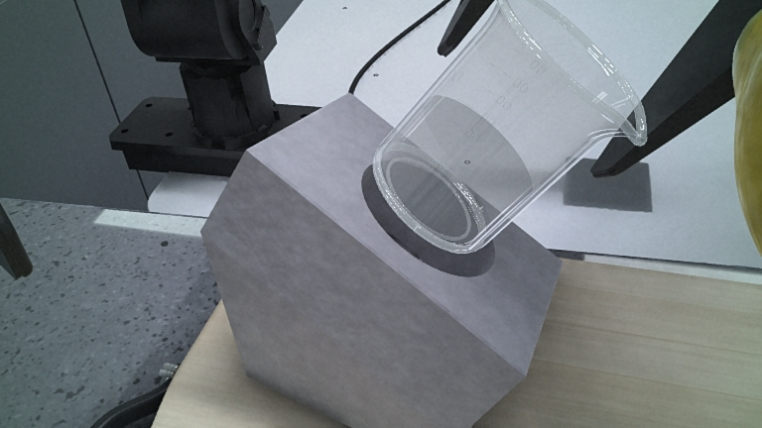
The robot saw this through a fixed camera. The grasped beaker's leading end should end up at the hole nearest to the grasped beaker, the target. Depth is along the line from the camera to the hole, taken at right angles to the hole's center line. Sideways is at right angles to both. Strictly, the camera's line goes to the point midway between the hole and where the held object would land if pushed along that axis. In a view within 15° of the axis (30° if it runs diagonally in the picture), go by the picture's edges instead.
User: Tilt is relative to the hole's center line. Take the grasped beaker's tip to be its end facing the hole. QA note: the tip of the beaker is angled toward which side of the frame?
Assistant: Left

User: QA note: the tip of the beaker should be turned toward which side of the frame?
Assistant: Right

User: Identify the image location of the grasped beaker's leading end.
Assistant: (427, 199)

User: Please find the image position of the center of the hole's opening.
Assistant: (430, 215)

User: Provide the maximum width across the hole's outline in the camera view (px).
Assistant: 159 px

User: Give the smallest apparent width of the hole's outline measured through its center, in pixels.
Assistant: 77 px

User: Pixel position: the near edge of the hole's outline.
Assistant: (403, 249)

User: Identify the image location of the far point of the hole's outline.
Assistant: (451, 187)

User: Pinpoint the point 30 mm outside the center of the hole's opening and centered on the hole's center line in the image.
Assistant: (489, 140)

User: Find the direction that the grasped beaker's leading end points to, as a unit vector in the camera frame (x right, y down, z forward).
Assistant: [-0.59, 0.62, 0.52]

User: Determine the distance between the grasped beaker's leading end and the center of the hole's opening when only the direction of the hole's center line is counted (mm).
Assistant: 3.4 mm

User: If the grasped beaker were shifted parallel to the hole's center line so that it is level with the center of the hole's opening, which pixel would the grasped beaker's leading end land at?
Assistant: (421, 207)

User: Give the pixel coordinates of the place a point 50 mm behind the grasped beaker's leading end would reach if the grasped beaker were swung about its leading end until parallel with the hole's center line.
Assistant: (533, 65)

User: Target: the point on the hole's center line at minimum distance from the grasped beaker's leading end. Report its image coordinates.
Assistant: (436, 207)
